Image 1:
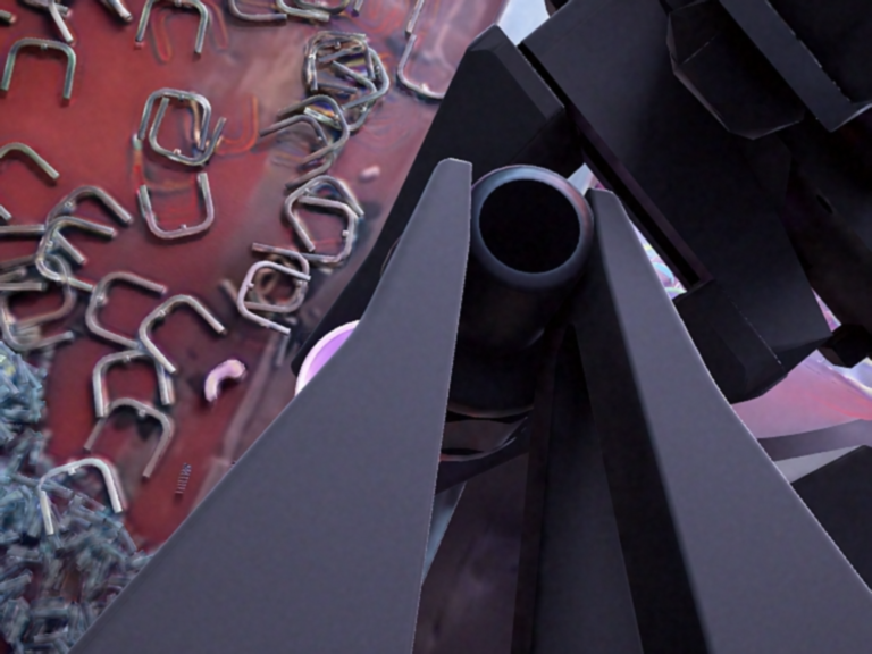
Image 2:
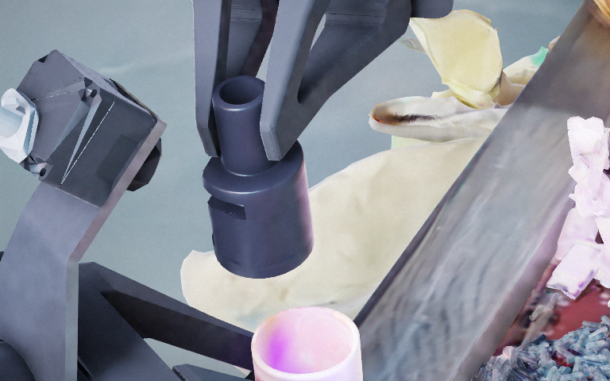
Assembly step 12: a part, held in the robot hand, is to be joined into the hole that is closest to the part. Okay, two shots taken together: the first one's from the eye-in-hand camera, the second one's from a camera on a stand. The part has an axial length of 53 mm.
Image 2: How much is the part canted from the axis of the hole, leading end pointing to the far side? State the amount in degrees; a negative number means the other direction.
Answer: +6.2
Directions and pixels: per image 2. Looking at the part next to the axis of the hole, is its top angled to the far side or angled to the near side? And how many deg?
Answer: near side, 6.2°
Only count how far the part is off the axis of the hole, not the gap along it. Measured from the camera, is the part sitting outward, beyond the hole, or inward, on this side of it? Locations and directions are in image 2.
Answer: Outward
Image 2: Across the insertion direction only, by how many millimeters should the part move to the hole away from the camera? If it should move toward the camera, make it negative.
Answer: -1.9 mm
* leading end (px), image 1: [451, 372]
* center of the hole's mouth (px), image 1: [379, 399]
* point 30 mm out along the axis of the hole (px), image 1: [393, 370]
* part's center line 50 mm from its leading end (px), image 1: [524, 236]
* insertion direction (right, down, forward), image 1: [-0.13, 0.22, 0.97]
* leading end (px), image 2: [264, 245]
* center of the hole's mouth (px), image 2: [305, 340]
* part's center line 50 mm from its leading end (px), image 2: [241, 100]
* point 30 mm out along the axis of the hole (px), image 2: [296, 256]
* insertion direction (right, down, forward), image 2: [0.08, 0.82, 0.57]
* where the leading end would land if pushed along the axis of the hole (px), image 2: [275, 339]
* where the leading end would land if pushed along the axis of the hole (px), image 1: [425, 404]
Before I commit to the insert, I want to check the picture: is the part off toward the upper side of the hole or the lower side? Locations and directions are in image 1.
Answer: It's off toward the lower side in the picture.
